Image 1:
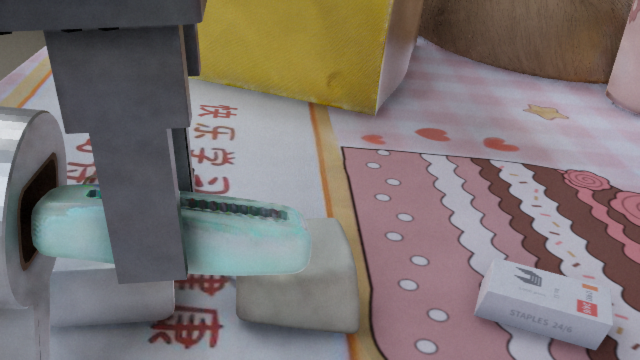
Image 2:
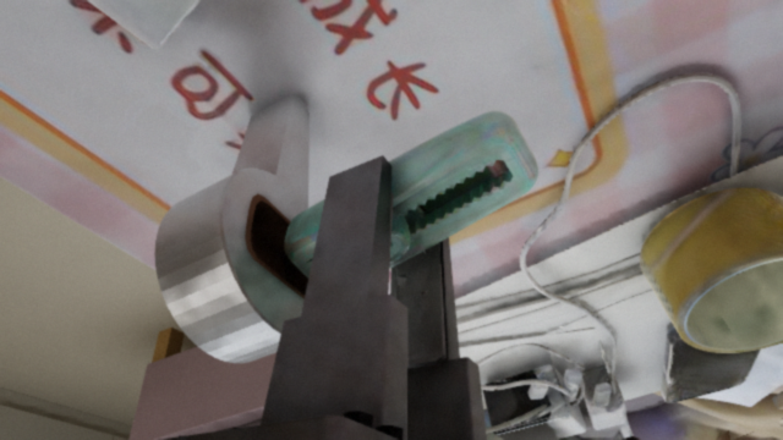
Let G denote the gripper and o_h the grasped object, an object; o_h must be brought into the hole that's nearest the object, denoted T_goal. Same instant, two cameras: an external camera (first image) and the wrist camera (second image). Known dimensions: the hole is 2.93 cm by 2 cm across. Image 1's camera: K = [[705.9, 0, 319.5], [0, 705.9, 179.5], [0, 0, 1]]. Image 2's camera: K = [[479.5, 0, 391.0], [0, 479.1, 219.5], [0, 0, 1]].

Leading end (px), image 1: [36, 216]
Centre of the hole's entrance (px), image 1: [40, 209]
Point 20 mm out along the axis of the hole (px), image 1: [118, 215]
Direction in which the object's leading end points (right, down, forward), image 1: [-0.98, -0.10, -0.18]
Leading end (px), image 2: [302, 262]
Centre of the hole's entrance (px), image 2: [287, 250]
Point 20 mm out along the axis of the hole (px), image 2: [347, 224]
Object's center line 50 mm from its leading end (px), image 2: [454, 180]
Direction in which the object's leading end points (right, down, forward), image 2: [-0.84, 0.45, 0.32]
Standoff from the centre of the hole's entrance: 0.9 mm
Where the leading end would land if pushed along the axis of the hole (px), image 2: [299, 263]
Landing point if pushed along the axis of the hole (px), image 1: [32, 216]
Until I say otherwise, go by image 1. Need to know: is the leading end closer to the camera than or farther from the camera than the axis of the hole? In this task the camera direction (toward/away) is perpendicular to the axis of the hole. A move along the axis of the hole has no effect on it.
Closer
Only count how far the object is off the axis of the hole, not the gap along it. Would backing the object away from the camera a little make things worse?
No
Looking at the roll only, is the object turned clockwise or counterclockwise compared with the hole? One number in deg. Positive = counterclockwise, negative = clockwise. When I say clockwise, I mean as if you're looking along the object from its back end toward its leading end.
-8
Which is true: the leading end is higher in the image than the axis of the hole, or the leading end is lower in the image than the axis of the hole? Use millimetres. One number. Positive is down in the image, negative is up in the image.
2.0
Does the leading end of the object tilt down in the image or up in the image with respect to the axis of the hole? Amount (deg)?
Up, 1°
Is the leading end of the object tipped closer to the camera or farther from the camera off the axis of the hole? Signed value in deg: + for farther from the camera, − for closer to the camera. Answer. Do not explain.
-5
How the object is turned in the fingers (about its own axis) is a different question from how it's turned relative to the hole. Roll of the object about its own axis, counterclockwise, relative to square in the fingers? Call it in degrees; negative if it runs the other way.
-12
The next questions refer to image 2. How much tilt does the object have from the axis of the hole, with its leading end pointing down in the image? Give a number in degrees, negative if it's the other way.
5
